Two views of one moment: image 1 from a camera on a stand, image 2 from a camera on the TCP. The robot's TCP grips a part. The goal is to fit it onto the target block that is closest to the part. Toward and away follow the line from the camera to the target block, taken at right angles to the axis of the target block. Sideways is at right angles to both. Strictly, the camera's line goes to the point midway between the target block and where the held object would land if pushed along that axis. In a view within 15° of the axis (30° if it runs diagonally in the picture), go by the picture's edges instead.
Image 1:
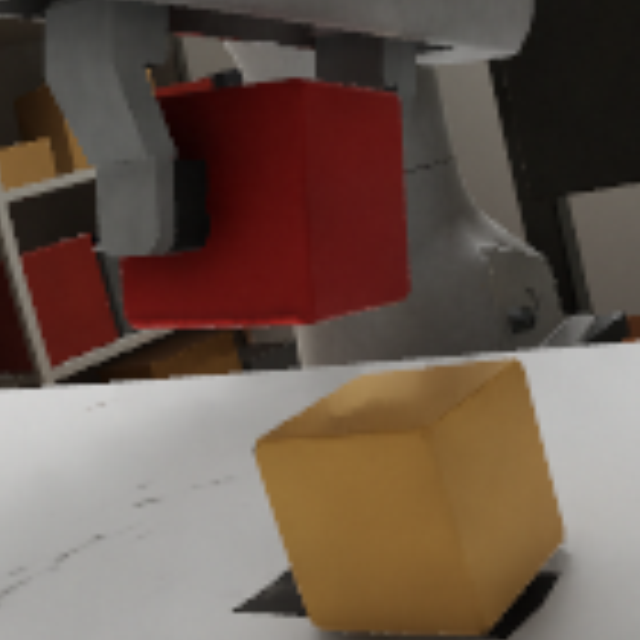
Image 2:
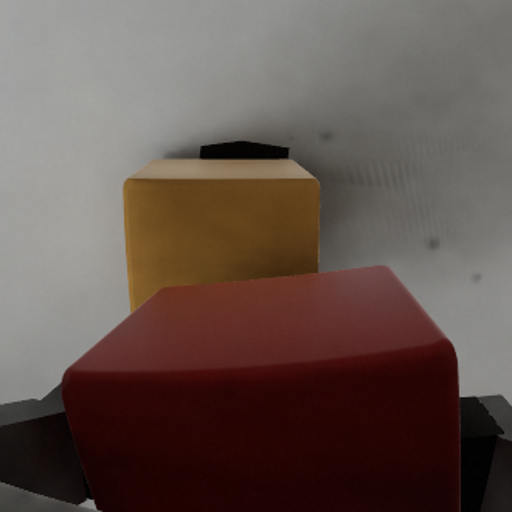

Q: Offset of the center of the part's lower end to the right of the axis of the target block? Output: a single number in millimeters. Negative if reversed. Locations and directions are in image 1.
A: -20

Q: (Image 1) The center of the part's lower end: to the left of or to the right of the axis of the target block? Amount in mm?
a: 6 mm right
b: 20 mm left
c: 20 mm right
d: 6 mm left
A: b

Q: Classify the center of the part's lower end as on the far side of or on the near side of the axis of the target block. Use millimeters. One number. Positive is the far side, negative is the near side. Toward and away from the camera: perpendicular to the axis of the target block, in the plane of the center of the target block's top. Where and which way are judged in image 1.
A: 0

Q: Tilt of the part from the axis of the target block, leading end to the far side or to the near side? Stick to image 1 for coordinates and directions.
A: Near side

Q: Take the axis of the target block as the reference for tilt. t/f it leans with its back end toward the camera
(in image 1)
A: false

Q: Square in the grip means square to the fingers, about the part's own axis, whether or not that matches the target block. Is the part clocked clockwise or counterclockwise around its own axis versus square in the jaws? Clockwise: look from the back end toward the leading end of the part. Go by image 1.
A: Counterclockwise

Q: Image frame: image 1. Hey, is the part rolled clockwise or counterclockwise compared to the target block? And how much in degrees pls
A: 7.0 degrees counterclockwise
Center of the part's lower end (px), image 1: (272, 314)
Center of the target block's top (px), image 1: (388, 397)
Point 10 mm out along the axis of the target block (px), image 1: (376, 354)
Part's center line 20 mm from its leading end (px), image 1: (265, 221)
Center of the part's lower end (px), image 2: (287, 384)
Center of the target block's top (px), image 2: (222, 276)
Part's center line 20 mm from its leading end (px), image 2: (283, 432)
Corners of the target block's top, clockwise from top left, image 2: (121, 178), (321, 178), (317, 358), (134, 361)
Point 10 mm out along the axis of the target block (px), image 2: (222, 291)
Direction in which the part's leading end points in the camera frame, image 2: [-0.01, 0.04, 1.00]
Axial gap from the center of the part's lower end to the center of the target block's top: 25 mm
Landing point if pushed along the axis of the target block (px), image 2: (274, 333)
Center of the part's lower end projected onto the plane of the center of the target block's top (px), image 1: (302, 422)

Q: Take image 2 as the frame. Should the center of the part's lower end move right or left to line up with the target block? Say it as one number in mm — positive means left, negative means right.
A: 11

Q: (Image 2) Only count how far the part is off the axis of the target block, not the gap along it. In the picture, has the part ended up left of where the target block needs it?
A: No
